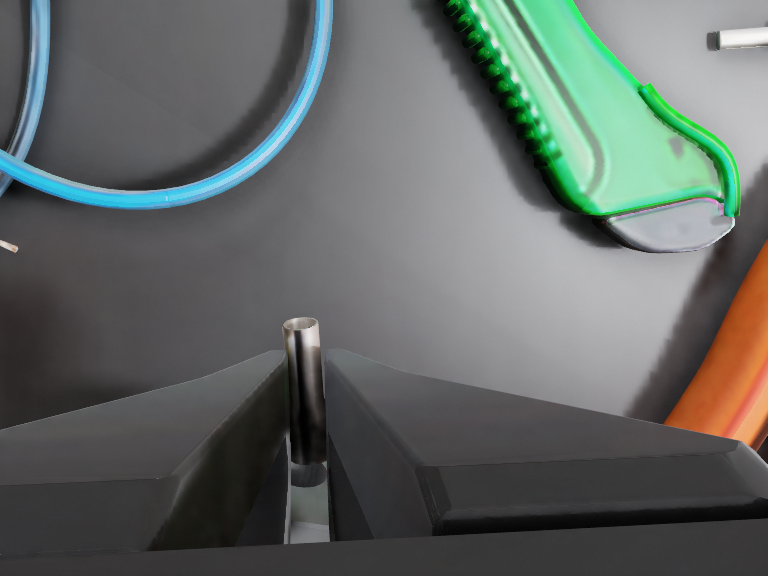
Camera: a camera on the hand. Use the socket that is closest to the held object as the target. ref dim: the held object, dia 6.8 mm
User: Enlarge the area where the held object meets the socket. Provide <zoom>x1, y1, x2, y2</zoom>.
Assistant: <zoom>140, 206, 510, 576</zoom>
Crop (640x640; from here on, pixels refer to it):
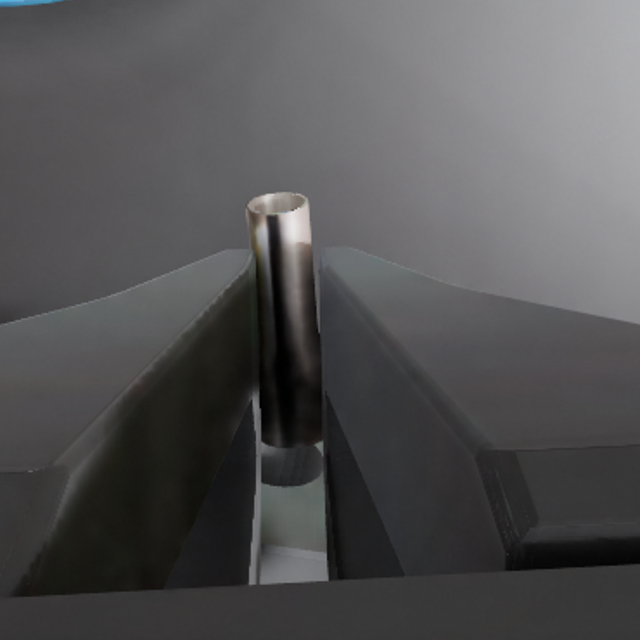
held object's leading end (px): (295, 427)

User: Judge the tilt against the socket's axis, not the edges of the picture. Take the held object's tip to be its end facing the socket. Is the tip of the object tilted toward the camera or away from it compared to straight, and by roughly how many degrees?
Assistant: Toward the camera, 2°
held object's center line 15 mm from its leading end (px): (282, 267)

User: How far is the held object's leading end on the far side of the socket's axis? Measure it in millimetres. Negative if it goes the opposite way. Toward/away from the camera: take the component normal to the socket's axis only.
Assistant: -6

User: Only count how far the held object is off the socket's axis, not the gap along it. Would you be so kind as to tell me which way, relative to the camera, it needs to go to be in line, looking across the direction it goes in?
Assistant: Away from the camera
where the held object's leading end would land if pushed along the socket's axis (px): (279, 500)
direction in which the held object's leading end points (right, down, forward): [0.04, 0.95, 0.32]
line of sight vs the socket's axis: 56°
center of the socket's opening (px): (276, 456)
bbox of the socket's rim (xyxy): [228, 428, 324, 486]
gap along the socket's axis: 8 mm

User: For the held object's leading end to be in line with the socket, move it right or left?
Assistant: left

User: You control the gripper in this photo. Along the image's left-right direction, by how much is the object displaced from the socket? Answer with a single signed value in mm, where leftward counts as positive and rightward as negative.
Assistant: -1 mm

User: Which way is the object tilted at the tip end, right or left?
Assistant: Right
